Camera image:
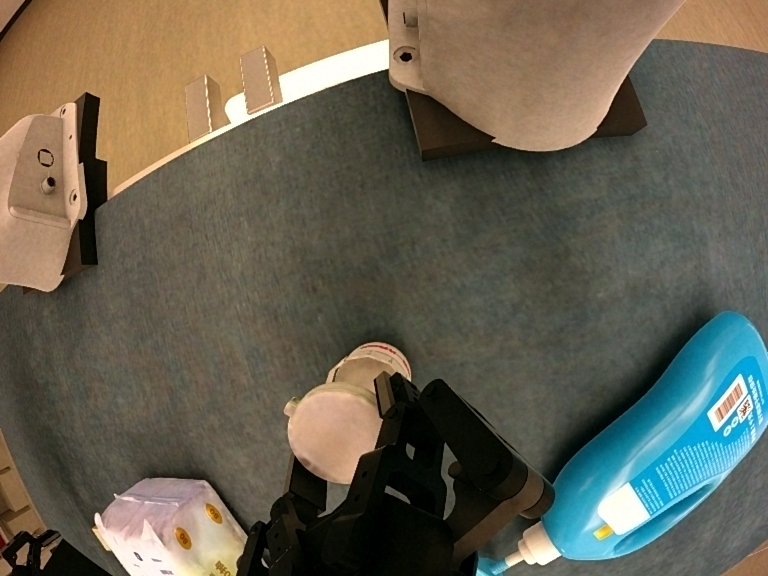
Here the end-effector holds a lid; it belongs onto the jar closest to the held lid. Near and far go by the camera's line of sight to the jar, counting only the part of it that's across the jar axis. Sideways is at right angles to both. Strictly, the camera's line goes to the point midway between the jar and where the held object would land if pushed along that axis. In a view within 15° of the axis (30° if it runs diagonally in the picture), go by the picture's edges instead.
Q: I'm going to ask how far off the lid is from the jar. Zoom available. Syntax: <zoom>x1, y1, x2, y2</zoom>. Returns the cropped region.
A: <zoom>250, 330, 450, 530</zoom>
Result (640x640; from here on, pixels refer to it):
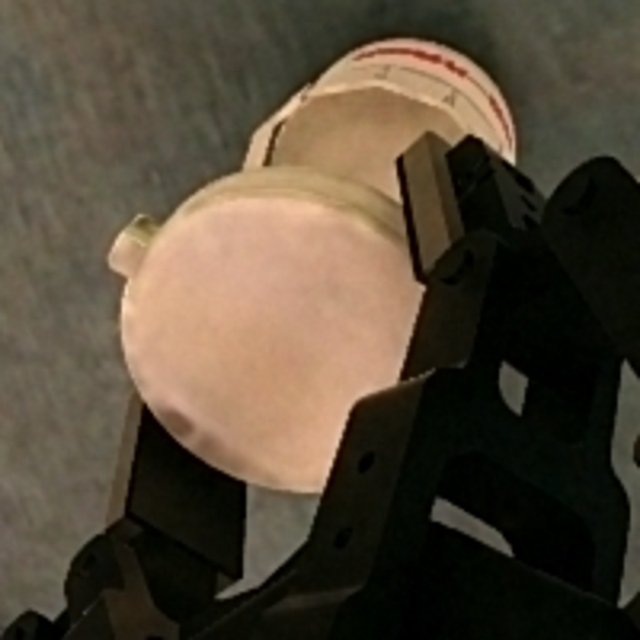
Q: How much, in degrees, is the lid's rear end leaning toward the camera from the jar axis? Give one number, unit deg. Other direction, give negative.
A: 1.7
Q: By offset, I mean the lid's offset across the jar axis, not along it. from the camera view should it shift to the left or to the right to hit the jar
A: to the right
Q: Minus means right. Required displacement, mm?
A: -2.4 mm
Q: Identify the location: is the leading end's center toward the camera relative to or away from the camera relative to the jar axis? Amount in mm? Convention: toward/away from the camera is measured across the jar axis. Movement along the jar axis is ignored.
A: 10.0 mm away
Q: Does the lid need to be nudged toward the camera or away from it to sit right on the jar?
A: Toward it
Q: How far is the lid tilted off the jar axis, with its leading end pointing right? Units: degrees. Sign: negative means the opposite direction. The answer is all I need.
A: -1.1
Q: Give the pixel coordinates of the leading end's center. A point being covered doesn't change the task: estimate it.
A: (301, 316)
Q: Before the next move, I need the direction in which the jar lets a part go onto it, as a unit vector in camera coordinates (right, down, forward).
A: [0.13, -0.06, 0.99]
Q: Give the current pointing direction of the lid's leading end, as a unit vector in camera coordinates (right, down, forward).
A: [0.10, -0.04, 0.99]
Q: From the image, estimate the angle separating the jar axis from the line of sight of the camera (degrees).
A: 23.5
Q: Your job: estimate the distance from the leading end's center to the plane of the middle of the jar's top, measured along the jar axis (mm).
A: 27.5
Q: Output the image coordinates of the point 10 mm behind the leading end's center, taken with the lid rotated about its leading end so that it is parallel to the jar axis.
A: (286, 344)
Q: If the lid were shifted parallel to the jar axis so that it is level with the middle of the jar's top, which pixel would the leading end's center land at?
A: (336, 252)
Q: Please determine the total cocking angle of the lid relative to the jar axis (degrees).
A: 2.0
